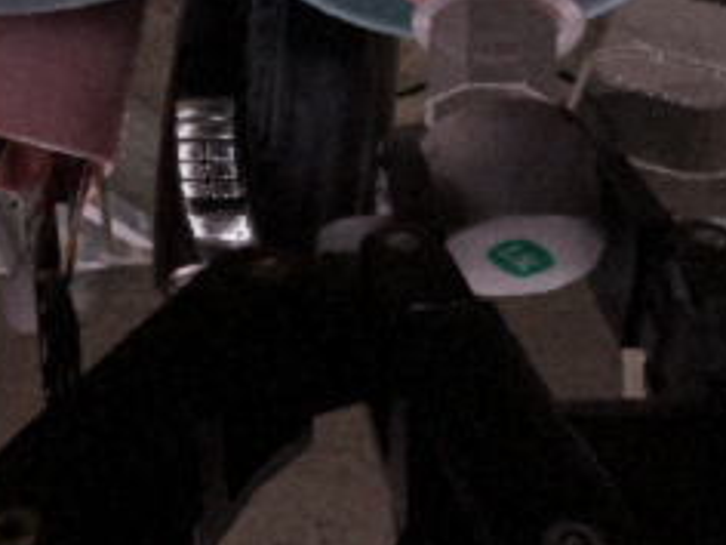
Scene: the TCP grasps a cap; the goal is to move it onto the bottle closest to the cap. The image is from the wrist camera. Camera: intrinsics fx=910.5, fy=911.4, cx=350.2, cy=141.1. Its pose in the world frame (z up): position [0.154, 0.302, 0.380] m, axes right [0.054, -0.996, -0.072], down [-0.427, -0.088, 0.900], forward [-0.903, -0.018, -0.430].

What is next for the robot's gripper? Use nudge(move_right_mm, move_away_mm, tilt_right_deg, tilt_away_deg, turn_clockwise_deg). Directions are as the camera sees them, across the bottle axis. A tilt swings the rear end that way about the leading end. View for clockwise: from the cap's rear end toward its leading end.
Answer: nudge(-2.4, 0.5, -7, 10, 0)

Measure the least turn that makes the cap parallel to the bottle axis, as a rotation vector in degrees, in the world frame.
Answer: [-5, -11, 0]

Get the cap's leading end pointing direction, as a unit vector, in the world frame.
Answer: [-0.19, 0.09, -0.98]

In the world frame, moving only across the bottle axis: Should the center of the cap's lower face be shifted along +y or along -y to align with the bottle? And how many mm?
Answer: 2.2 mm +y

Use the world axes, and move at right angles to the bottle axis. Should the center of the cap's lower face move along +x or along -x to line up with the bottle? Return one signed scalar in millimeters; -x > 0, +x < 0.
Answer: 0.9

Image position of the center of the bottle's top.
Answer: [490, 115]

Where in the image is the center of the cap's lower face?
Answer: [503, 150]

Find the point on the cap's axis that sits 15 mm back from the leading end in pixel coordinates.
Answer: [514, 222]

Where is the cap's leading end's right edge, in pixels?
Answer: [591, 141]

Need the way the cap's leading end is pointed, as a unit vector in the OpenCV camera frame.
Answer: [-0.03, -0.81, 0.59]

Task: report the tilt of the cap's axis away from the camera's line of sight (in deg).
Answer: 56

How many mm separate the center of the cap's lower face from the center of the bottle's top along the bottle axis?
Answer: 7.4 mm

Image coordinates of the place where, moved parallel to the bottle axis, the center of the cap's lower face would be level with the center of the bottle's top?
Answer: [503, 114]

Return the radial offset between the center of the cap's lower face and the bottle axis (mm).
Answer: 2.4
